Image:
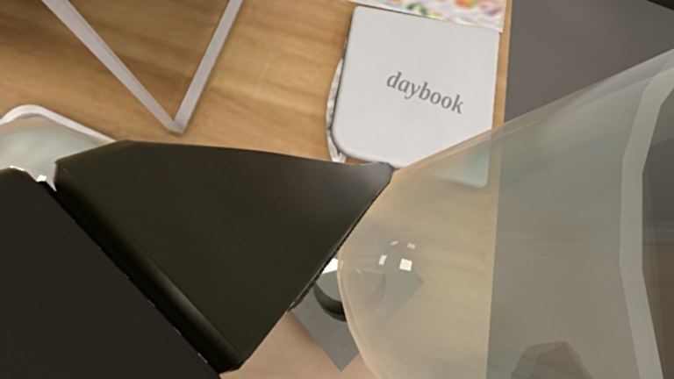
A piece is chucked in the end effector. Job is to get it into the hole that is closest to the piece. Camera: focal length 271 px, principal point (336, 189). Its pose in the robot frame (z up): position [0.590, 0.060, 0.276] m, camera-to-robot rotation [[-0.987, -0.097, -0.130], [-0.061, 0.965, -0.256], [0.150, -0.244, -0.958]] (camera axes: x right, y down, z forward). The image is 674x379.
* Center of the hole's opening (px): (350, 281)
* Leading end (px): (349, 261)
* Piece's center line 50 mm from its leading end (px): (369, 264)
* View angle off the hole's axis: 12°
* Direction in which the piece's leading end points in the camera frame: [-0.21, 0.22, 0.95]

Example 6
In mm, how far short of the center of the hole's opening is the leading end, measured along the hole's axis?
Hard to tell from nearly end-on: probably 1 to 26 mm. A look from the side would help.
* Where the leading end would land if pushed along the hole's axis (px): (346, 261)
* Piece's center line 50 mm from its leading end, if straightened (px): (364, 262)

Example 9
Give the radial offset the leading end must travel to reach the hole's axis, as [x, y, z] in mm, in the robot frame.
[-4.2, 15.3, 0.0]

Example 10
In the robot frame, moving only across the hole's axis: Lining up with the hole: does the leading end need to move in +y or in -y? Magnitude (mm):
+y, 15.3 mm

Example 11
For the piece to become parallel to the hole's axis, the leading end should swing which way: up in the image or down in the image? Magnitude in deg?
Down, 1°

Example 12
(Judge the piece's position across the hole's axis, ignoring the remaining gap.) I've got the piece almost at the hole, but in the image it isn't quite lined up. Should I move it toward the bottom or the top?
bottom

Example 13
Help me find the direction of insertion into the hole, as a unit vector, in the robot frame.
[0.00, 0.00, -1.00]

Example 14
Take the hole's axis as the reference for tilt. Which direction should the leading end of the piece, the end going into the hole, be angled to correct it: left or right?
right

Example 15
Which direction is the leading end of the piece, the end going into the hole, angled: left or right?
left

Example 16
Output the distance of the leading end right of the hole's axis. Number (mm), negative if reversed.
-3.2

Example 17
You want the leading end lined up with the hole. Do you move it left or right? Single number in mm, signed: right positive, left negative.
3.2
